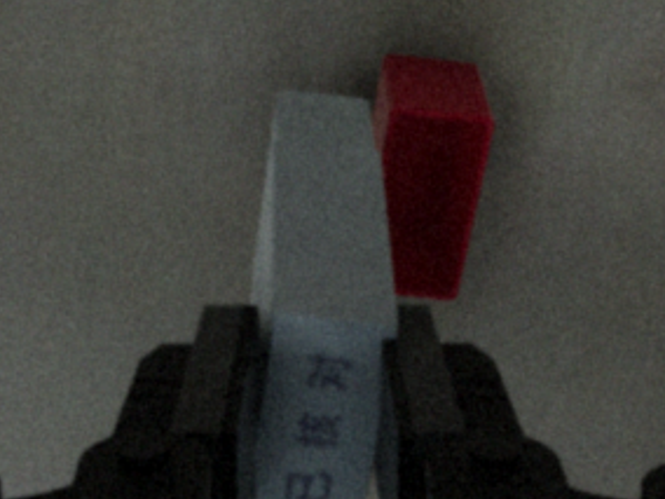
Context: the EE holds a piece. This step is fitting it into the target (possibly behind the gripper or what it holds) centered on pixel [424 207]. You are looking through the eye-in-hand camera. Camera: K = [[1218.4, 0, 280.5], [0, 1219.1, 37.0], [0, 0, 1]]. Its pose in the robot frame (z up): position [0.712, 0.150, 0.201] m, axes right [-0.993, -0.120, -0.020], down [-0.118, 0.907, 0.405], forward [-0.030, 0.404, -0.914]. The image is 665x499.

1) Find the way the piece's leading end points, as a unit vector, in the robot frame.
[0.01, 0.04, -1.00]
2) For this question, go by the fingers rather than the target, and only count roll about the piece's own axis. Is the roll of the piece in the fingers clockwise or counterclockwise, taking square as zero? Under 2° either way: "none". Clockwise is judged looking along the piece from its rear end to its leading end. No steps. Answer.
clockwise
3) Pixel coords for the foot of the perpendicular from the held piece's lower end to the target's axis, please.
(426, 217)
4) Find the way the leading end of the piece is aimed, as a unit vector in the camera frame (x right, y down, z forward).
[0.01, -0.37, 0.93]
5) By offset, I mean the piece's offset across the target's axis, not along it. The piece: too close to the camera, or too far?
Too close
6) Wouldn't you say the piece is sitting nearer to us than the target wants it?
Yes
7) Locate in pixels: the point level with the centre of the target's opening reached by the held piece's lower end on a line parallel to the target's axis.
(309, 178)
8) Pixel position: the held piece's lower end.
(309, 187)
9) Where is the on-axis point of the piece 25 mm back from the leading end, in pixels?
(311, 268)
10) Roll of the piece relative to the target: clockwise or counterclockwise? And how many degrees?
0°
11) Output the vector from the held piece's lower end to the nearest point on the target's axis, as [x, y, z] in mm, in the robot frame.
[-20.3, 3.2, 0.0]
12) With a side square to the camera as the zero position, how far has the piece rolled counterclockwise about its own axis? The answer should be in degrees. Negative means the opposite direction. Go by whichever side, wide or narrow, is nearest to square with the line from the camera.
-9
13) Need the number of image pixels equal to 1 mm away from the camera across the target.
5.0
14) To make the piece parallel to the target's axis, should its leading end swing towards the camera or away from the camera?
towards
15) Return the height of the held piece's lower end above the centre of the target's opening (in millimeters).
3.0
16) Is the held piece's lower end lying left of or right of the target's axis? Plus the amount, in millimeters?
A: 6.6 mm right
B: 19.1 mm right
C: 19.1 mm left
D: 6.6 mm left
C
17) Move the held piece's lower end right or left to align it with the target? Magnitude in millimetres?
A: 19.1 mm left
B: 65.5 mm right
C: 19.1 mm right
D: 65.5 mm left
C
